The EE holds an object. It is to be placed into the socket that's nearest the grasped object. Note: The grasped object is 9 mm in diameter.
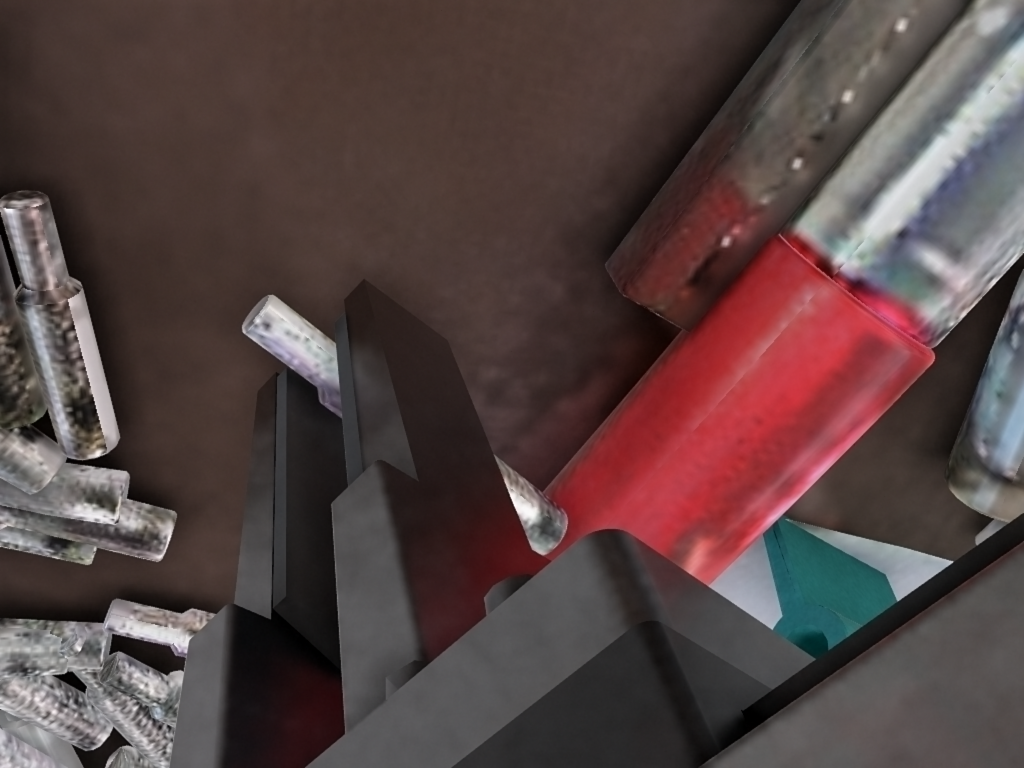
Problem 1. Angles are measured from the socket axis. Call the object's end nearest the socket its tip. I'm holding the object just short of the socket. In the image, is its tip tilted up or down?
Down
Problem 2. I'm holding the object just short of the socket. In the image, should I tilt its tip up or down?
Up
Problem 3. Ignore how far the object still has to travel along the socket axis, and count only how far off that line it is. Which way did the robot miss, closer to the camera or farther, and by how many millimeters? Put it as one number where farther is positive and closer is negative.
+3.6 mm
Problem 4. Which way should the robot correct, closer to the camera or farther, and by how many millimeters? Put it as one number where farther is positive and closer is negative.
-3.6 mm
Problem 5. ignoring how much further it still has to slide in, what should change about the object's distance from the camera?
make it closer
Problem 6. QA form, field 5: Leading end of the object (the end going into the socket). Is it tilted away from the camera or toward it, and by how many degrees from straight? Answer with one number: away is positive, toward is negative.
3°
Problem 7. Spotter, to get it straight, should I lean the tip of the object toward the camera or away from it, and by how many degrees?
Toward the camera, 3°
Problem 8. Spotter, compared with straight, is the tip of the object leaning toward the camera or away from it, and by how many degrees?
Away from the camera, 3°
